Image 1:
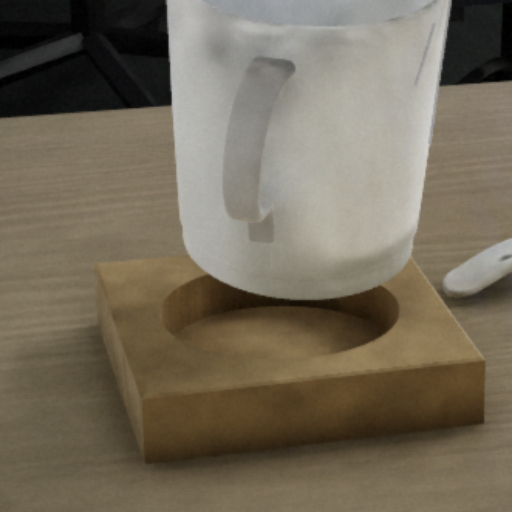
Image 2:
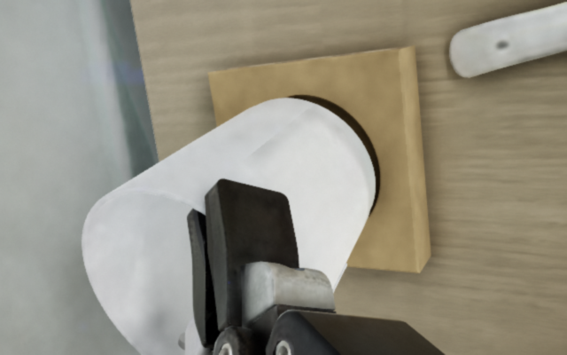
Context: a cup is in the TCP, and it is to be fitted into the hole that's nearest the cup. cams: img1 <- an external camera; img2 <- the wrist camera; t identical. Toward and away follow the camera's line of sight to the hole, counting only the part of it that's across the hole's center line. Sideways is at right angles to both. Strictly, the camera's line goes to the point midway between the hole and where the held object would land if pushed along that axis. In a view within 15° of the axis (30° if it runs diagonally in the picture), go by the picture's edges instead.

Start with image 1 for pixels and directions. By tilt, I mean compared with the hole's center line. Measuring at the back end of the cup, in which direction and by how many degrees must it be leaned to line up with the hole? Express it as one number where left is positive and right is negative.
+3.0°
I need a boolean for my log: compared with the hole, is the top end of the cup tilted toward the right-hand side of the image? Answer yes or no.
yes
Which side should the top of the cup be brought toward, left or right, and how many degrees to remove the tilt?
Left, 3.0°
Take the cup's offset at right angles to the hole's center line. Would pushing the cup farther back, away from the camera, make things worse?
Yes
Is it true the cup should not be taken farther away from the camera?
Yes
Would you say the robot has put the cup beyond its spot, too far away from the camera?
Yes
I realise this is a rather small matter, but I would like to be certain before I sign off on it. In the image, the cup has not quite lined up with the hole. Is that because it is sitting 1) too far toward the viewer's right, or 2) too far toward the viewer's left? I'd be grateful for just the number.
1
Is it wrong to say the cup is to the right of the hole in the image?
No
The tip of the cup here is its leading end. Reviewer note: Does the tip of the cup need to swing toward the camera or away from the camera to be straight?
The tip needs to swing 10.0° toward the camera.
